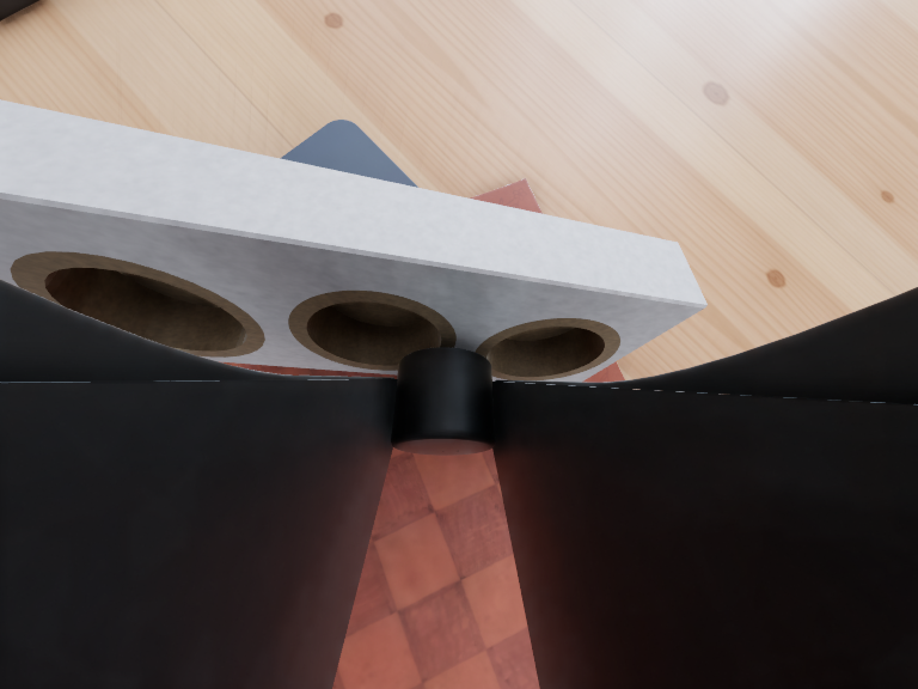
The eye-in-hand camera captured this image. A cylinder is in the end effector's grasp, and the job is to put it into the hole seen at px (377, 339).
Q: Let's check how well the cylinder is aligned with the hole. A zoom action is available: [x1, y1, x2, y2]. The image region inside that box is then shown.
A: [240, 110, 700, 570]
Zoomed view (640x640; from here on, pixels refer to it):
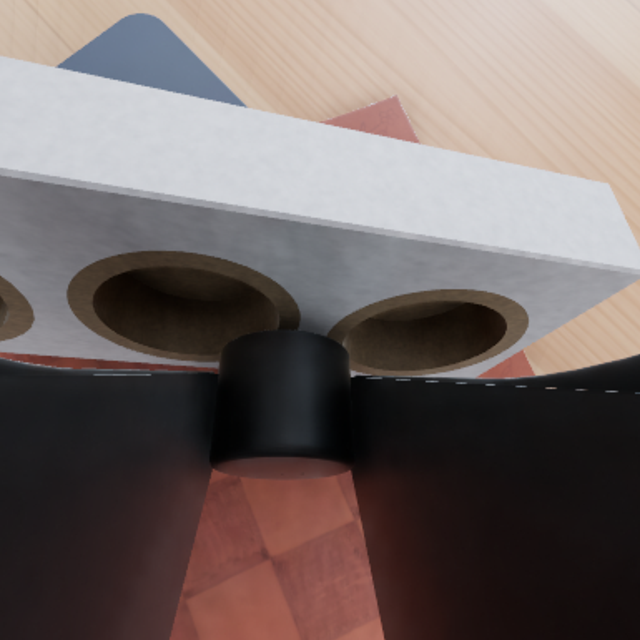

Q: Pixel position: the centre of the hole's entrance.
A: [190, 319]

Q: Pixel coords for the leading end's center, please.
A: [285, 358]

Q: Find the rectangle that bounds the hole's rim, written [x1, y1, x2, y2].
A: [92, 266, 279, 354]

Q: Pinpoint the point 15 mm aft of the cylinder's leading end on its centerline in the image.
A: [283, 424]

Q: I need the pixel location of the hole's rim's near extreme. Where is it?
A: [181, 267]

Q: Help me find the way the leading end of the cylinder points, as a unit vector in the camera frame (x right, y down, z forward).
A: [0.00, -0.88, 0.47]

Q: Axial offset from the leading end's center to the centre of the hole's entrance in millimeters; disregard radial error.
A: 1.8 mm

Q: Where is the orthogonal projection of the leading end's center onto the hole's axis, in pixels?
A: [189, 327]

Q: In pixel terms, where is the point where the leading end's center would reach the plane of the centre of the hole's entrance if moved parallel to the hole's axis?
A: [285, 351]

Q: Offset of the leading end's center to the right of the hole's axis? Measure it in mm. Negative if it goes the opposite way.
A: 19.9

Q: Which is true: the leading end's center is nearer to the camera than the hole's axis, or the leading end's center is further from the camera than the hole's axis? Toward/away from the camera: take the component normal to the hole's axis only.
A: further

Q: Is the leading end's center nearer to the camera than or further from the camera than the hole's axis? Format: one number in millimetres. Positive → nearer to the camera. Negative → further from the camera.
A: -12.8
